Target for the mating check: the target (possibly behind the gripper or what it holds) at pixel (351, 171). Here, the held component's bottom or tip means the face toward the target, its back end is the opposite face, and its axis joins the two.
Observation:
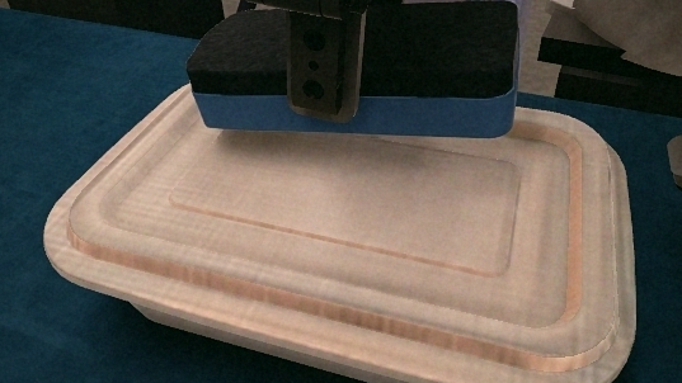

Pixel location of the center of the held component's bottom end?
x=354, y=94
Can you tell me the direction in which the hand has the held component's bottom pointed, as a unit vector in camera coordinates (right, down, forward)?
[0.15, 0.81, 0.57]
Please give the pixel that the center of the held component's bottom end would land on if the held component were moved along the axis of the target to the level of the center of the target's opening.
x=355, y=126
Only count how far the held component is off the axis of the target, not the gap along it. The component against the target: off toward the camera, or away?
away
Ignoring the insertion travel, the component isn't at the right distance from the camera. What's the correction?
Bring it closer to the camera.
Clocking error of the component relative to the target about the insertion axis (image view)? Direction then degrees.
CCW 1.9 deg
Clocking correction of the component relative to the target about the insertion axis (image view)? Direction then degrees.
CW 1.9 deg
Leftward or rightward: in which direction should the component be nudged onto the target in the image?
Leftward
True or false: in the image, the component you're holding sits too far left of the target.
False
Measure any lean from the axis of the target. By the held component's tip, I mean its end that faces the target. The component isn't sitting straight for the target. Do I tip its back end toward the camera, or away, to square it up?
Toward
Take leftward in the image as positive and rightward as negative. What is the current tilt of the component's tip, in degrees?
-7.2°
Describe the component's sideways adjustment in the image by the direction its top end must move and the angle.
Right, 7.2°
